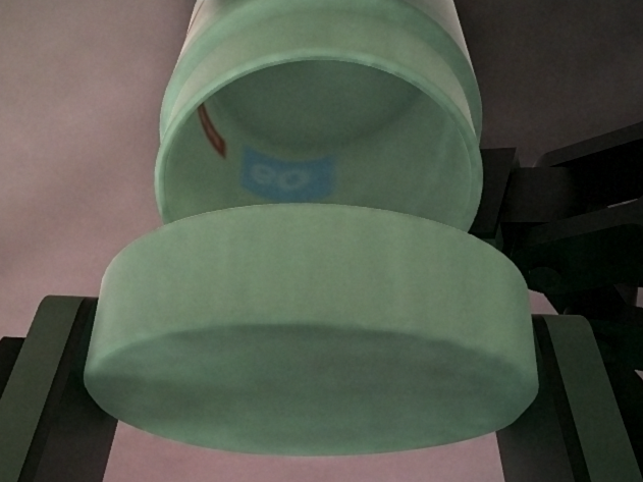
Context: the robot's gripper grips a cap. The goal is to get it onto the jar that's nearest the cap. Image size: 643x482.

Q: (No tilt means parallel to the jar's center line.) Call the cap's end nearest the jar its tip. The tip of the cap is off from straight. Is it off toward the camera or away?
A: toward

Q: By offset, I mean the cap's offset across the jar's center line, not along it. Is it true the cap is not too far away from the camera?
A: No

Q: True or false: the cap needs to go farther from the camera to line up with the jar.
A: False

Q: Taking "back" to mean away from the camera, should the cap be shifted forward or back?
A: forward
